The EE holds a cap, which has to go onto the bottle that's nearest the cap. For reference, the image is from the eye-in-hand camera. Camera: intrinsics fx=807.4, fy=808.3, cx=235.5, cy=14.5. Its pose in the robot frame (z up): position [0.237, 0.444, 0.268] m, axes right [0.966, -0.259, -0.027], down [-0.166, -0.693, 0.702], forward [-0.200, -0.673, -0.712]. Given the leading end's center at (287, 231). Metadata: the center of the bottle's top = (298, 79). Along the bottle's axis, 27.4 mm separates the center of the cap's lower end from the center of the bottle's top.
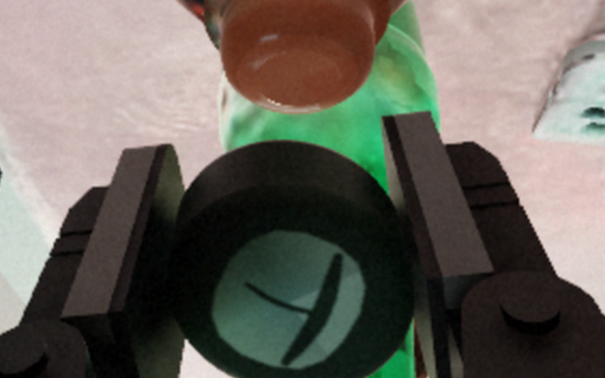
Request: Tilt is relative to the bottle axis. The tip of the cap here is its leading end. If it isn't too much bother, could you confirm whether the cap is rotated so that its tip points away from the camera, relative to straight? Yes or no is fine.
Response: Yes
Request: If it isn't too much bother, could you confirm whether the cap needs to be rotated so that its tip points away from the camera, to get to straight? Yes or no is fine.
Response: No
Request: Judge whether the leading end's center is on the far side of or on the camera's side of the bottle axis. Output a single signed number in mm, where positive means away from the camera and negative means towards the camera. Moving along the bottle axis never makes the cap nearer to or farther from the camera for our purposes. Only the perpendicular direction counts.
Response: 0.5
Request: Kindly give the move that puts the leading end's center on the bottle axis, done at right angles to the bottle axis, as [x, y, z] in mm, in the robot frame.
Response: [2.3, 0.0, 0.0]
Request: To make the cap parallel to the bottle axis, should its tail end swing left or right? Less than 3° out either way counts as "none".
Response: none
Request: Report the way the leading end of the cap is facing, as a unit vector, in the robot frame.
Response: [-0.08, -0.46, -0.89]
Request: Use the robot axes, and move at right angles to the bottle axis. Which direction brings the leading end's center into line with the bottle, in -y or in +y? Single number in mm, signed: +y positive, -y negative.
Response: 0.0
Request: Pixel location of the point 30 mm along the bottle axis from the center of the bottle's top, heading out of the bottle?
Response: (304, 246)
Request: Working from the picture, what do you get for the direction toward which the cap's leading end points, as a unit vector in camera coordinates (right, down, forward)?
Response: [0.07, -0.29, 0.95]
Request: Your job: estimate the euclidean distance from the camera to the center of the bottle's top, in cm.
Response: 13.3 cm
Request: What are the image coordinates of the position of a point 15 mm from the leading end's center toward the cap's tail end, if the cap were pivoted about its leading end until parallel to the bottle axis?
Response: (289, 336)
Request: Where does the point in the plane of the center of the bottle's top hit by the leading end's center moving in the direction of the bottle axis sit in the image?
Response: (284, 81)
